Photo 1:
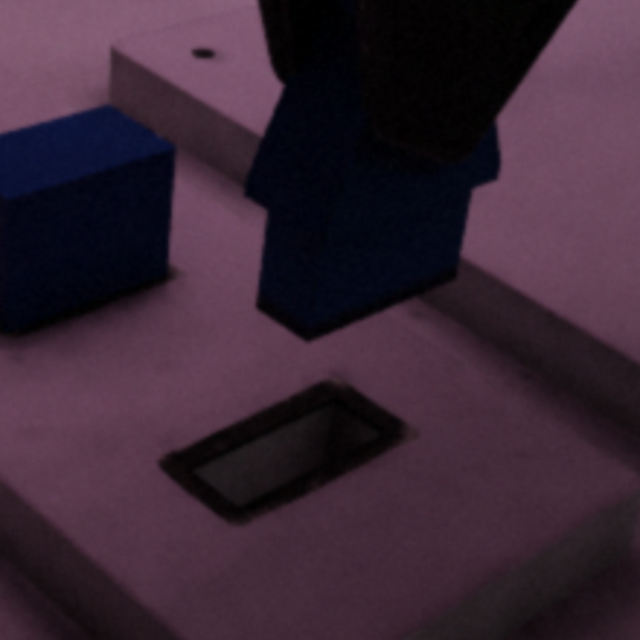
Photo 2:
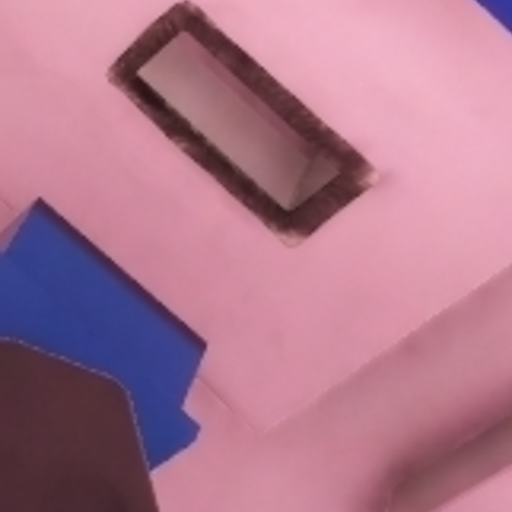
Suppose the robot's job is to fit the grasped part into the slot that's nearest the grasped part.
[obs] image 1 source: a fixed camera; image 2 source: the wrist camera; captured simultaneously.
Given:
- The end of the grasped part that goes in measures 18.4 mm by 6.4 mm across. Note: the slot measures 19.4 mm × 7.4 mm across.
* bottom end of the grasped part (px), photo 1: (358, 292)
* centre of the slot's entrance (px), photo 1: (289, 448)
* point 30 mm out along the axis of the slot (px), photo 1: (322, 174)
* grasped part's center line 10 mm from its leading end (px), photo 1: (374, 191)
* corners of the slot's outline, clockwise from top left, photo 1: (186, 466), (335, 395), (387, 431), (238, 508)
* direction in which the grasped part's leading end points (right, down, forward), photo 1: [-0.14, 0.87, 0.47]
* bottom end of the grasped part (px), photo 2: (100, 290)
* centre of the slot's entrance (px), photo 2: (236, 124)
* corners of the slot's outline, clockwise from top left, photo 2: (132, 75), (183, 27), (343, 174), (287, 218)
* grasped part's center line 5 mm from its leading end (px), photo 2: (82, 325)
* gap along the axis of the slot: 22 mm
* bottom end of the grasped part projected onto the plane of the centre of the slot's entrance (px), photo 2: (174, 158)
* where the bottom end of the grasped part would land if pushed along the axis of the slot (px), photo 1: (331, 493)

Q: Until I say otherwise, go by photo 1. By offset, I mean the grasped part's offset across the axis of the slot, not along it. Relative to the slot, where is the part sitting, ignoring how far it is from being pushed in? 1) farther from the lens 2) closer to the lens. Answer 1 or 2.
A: 2

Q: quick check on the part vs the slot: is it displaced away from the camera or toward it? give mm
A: toward the camera, 6 mm

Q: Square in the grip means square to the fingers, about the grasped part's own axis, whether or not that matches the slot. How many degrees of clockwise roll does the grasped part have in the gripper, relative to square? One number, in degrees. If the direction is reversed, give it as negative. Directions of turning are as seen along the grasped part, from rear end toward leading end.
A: 0
